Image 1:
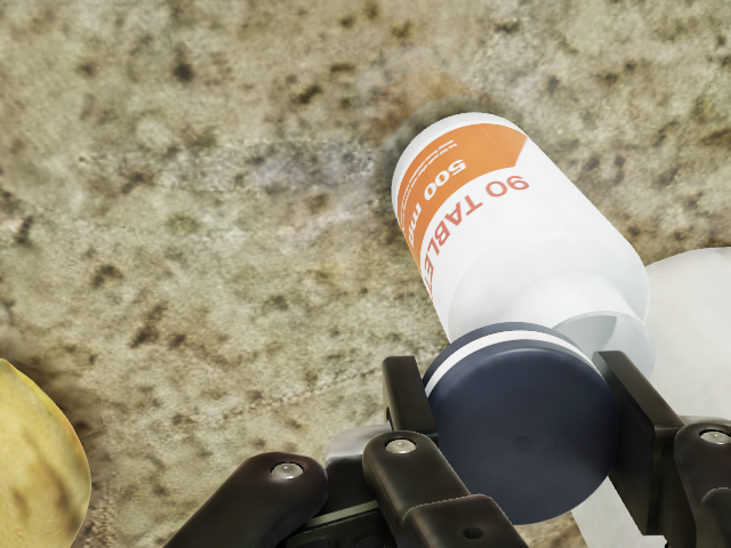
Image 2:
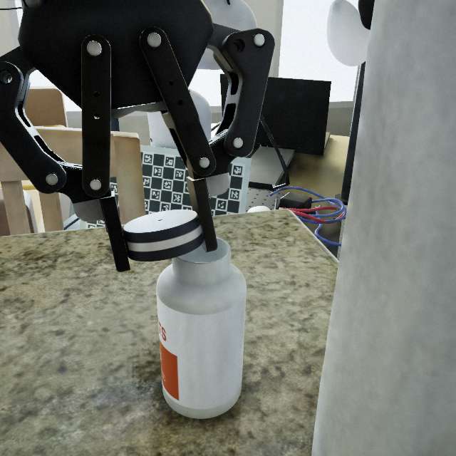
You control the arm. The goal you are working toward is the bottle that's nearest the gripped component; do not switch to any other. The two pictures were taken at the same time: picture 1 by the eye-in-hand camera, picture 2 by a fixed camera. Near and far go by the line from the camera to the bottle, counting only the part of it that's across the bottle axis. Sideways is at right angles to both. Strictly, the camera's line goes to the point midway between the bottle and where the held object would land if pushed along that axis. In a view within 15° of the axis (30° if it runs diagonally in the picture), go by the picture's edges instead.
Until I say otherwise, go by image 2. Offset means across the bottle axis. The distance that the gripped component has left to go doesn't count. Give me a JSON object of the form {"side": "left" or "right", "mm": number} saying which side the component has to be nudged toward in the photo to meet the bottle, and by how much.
{"side": "right", "mm": 19}

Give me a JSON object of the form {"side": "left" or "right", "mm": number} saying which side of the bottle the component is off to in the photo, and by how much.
{"side": "left", "mm": 19}

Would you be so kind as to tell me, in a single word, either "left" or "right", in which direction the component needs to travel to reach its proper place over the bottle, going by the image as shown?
right

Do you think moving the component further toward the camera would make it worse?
Yes

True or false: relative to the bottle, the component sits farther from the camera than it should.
False

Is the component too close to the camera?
Yes.

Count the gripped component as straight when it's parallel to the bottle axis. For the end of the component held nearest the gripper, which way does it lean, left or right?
left

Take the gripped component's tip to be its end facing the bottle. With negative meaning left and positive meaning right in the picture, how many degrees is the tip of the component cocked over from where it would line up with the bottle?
9°

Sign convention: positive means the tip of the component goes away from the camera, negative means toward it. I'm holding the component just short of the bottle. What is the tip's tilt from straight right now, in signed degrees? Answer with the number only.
-11
